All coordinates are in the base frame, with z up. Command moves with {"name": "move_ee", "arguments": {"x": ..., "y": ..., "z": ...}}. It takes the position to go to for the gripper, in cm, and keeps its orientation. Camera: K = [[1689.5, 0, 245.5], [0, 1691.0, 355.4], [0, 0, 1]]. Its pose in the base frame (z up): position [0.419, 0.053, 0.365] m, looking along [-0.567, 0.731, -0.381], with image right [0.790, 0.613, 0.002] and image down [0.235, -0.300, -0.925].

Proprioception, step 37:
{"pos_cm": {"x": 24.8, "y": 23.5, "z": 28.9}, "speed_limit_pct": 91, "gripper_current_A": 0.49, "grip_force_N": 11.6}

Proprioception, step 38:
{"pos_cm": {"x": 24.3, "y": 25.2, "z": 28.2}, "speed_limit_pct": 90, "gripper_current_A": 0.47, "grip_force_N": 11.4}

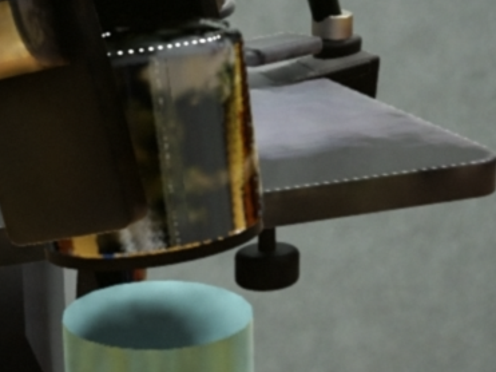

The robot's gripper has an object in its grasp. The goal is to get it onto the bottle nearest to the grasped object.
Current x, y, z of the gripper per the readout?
{"x": 24.3, "y": 25.2, "z": 28.2}
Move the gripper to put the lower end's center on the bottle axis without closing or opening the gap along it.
{"name": "move_ee", "arguments": {"x": 24.3, "y": 25.2, "z": 28.2}}
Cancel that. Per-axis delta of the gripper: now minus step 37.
{"x": -0.5, "y": 1.7, "z": -0.7}
